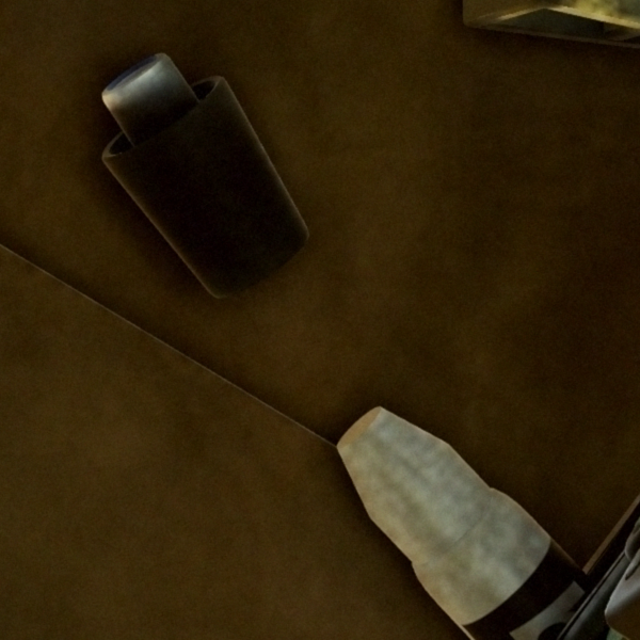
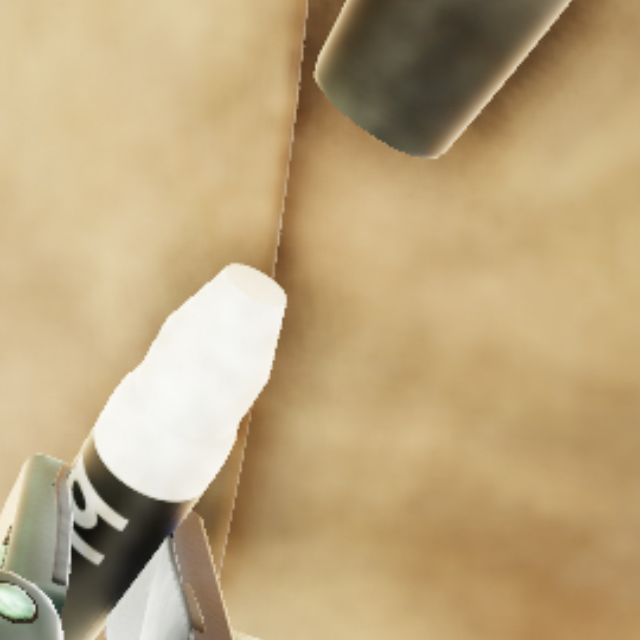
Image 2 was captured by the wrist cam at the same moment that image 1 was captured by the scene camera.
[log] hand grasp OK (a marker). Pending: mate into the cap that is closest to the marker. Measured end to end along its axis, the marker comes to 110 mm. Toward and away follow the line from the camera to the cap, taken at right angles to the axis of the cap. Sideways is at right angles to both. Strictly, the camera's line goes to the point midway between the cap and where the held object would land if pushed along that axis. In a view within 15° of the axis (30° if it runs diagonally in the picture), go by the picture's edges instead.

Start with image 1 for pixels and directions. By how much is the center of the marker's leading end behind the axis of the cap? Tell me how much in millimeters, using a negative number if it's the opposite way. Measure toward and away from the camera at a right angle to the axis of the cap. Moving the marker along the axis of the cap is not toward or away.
1.3
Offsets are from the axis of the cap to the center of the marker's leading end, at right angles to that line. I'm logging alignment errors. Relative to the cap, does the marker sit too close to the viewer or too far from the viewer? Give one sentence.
It sits too far from the viewer.
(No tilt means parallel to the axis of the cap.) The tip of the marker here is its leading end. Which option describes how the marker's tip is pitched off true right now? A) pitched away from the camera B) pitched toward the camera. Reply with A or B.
A
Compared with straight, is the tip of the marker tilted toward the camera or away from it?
The tip is tilted 5° away from the camera.
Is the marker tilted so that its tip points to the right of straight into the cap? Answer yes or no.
no
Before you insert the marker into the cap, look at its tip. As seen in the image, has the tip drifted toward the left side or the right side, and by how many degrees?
The left side, 9 degrees
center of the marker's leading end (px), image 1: (358, 427)
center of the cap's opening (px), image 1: (260, 262)
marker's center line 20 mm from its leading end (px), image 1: (459, 534)
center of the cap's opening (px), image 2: (380, 108)
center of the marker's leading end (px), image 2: (256, 284)
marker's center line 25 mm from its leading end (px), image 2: (164, 434)
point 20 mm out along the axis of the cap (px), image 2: (282, 252)
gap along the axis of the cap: 26.6 mm
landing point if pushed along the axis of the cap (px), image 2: (381, 101)
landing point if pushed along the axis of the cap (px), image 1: (250, 266)
